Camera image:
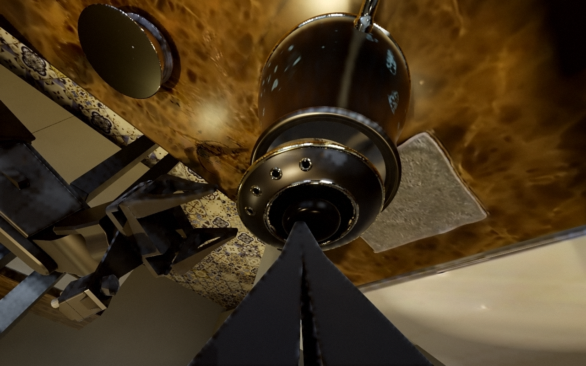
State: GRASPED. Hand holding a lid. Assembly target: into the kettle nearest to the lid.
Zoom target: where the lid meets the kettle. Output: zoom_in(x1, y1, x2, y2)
zoom_in(220, 10, 500, 290)
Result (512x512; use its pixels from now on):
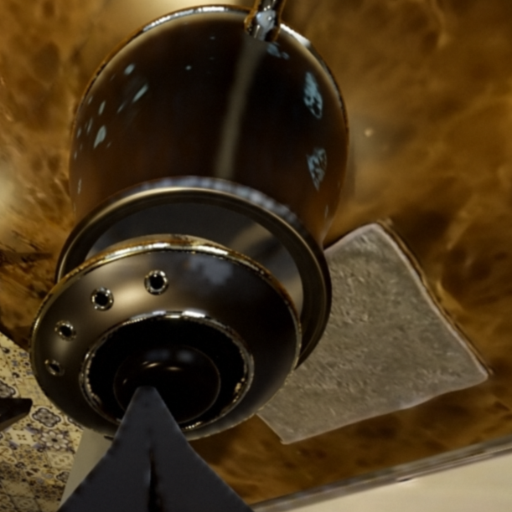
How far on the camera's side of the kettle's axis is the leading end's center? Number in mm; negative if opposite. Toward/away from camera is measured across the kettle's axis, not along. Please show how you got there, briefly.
Leading end at (160, 330), kettle at (184, 316)
Gap along the axis ≈ 7.7 mm
Pushed straight in, it lands at (163, 316)
Its miss has a component of 2.8 px farther from the camera
Scale that way ≈ 2.31 px/mm
Offset = 2.8 / 2.31 = 1.2 mm
So: -1.2
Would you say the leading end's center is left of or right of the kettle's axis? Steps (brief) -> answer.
Leading end at (160, 330), kettle at (184, 316)
Gap along the axis ≈ 7.7 mm
Pushed straight in, it lands at (163, 316)
Its miss has a component of 20.5 px left
Scale that way ≈ 2.97 px/mm
Offset = 20.5 / 2.97 = 6.9 mm
So: Left
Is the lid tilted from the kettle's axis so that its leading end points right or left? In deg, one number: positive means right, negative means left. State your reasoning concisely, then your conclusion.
Leading end at (160, 330)
20 mm back along its center line: (165, 375)
If it were straight, that would be at (152, 375)
The difference has a component of 12.6 px right
At about 3.5 px/mm, that's 12.6 / 3.5 = 3.6 mm
Its back end leans asin(3.6 / 20) = 10° that way, so its leading end points left
So: -10
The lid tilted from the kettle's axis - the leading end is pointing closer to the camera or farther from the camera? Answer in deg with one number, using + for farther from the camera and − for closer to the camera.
1
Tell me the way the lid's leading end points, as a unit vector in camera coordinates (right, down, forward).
[-0.01, -0.62, 0.79]
